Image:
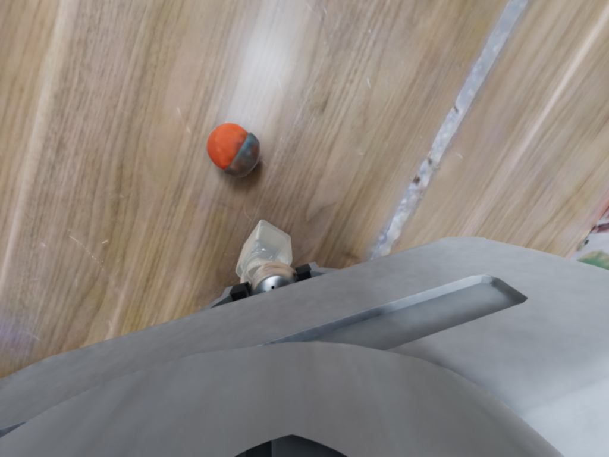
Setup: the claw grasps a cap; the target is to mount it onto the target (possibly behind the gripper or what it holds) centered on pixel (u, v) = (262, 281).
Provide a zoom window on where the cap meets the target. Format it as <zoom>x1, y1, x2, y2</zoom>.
<zoom>210, 240, 330, 360</zoom>
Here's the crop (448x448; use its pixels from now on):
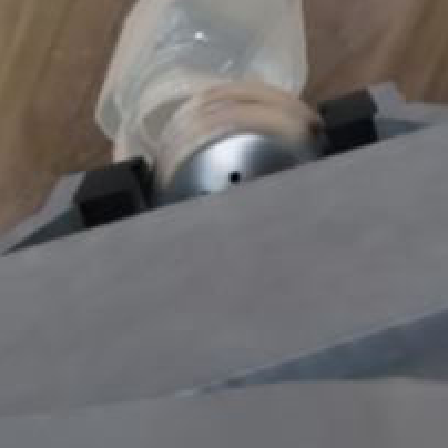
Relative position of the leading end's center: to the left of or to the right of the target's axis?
Right
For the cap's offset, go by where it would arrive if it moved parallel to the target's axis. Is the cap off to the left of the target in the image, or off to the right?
It's off to the right.
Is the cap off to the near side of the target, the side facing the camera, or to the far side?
near
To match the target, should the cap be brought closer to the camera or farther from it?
Farther
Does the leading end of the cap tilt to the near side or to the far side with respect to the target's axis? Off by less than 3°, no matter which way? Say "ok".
Far side
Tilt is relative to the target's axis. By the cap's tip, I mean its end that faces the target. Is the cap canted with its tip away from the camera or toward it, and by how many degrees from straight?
Tip away from the camera, 7°
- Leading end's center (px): (243, 166)
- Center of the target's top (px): (194, 156)
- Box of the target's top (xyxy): [113, 83, 273, 224]
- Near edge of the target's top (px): (199, 82)
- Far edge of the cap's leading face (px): (237, 249)
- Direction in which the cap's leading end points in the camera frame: [-0.14, -0.12, 0.98]
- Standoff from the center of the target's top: 5.0 mm
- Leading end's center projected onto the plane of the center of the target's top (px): (243, 153)
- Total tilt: 7°
